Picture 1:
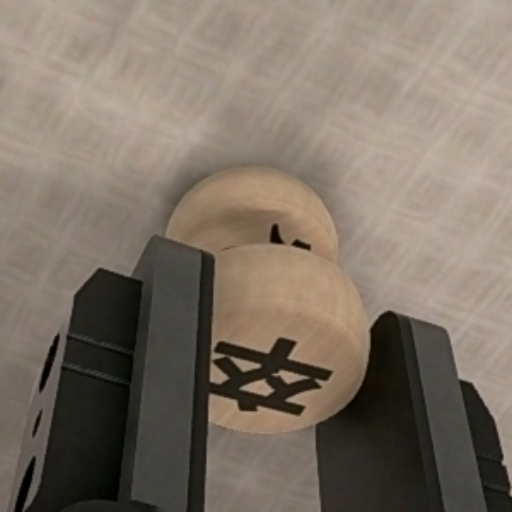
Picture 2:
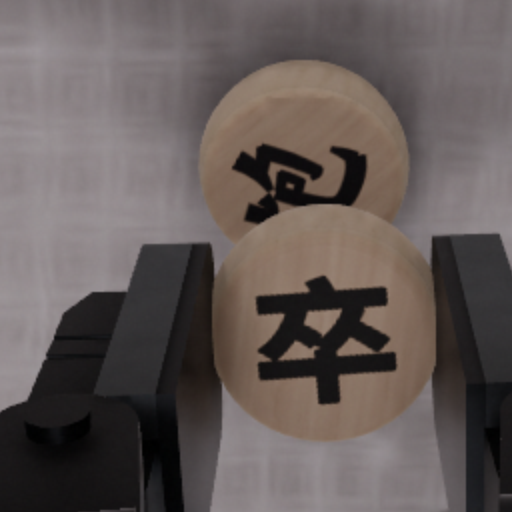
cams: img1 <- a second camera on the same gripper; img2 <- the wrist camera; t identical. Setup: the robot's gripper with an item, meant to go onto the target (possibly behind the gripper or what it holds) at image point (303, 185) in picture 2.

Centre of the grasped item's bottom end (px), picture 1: [265, 306]
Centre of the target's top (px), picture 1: [253, 275]
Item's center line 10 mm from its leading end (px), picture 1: [265, 370]
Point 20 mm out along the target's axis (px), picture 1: [265, 372]
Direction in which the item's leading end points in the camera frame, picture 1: [0.00, -0.66, 0.75]
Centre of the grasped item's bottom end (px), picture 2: [325, 304]
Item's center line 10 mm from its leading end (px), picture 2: [325, 338]
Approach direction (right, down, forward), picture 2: [-0.02, -0.47, 0.88]
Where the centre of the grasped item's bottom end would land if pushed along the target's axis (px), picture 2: [326, 235]
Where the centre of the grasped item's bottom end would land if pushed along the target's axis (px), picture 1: [256, 233]
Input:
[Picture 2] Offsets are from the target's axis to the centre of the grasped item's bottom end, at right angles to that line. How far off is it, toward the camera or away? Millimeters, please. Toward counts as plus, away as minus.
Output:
-6.4 mm
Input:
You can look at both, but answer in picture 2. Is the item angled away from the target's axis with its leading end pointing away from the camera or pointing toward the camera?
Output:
Away
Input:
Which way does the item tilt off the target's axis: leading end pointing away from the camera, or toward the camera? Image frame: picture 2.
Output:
Away
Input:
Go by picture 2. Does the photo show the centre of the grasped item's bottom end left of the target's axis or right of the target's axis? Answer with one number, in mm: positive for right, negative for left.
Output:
+3.0
